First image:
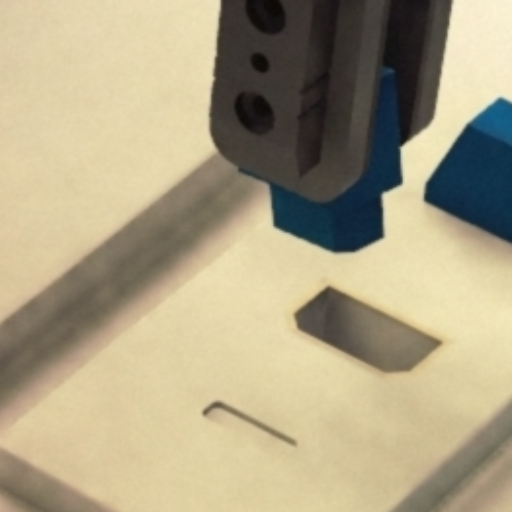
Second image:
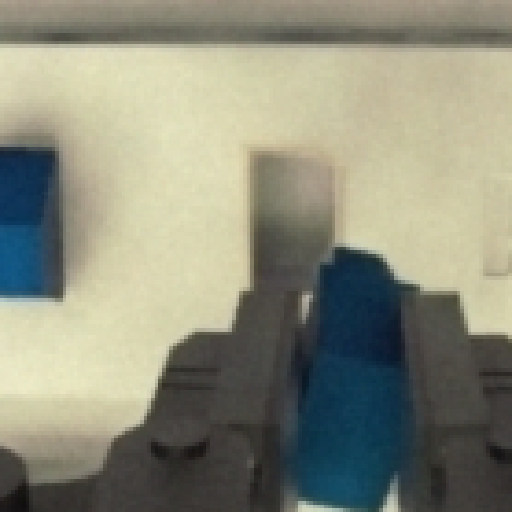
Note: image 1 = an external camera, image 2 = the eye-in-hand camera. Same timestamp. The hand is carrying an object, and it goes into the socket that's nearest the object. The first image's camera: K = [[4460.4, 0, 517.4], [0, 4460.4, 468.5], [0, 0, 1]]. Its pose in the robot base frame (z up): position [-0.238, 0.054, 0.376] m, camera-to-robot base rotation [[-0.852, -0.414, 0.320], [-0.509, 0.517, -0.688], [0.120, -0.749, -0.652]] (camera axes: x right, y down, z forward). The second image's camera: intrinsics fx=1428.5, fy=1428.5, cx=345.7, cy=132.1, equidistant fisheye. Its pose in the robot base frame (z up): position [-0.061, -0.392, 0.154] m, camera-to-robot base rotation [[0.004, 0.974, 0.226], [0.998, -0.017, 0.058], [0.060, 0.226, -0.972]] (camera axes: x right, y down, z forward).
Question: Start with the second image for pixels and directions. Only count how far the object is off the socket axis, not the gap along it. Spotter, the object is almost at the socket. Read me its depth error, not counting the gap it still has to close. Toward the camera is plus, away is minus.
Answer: -5.7 mm
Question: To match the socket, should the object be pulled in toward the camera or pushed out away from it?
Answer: Pulled in
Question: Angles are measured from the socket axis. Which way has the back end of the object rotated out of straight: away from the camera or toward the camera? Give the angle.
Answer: Away from the camera, 13°
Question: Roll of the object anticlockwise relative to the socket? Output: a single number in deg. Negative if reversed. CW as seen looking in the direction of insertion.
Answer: -13
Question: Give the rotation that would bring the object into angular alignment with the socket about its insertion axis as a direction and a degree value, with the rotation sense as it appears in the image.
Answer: anticlockwise 13 deg
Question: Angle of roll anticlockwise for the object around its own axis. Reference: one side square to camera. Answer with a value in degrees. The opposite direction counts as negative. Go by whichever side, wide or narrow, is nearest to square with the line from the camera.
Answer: -14
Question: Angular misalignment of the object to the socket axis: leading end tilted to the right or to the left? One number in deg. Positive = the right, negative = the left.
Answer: 5
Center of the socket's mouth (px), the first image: (364, 331)
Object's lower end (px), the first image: (324, 230)
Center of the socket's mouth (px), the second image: (293, 223)
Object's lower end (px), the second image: (349, 307)
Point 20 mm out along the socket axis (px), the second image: (297, 270)
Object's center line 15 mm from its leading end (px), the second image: (349, 379)
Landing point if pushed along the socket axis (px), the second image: (340, 257)
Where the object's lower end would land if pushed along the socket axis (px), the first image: (311, 339)
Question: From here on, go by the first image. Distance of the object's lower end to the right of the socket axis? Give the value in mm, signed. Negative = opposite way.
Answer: -7.4
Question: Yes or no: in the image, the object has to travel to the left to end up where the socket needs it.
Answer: No
